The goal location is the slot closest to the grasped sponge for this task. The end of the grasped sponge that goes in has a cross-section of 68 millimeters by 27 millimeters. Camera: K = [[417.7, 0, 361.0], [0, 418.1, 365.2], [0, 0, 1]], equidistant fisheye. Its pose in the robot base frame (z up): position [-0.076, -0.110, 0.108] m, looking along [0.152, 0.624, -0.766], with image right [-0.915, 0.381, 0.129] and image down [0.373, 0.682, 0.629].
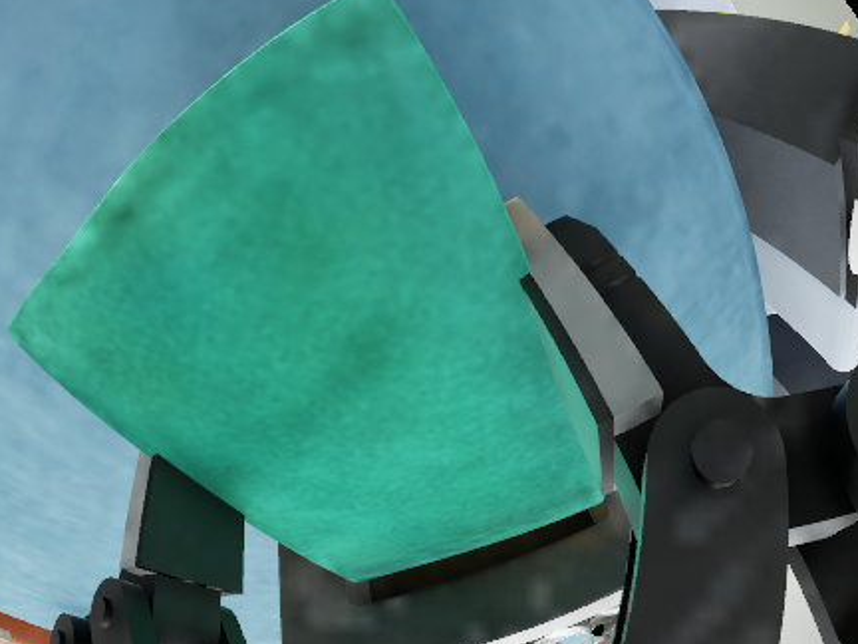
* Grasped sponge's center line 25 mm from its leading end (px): (422, 463)
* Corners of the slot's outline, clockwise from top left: (337, 512), (563, 427), (611, 516), (348, 609)
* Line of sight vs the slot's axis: 26°
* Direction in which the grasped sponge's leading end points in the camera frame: [0.53, 0.63, 0.56]
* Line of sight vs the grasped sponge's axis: 32°
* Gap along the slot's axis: 6.3 mm
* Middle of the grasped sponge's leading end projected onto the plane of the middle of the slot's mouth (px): (468, 517)
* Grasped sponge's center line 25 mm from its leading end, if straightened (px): (440, 458)
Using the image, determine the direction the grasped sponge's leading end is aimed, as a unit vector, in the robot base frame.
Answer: [-0.16, 0.99, 0.03]
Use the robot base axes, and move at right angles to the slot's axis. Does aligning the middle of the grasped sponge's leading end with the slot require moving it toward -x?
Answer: No
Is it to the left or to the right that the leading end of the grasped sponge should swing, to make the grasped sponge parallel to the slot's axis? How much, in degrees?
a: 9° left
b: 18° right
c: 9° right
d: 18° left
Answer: a
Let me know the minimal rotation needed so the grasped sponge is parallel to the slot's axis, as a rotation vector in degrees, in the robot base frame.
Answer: [-2, 0, -9]
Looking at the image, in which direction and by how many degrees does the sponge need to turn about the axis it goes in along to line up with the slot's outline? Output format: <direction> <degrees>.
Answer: counterclockwise 6
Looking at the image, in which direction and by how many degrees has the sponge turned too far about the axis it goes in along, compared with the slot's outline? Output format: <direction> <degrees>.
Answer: clockwise 6
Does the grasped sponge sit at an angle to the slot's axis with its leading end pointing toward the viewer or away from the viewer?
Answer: Toward
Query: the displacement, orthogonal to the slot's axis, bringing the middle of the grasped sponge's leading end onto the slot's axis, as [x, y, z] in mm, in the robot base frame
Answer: [1.1, 0.0, 0.2]
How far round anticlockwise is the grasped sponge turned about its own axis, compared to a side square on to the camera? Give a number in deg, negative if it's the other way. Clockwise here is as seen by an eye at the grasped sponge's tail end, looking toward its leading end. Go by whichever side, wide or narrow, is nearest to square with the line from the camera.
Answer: -27
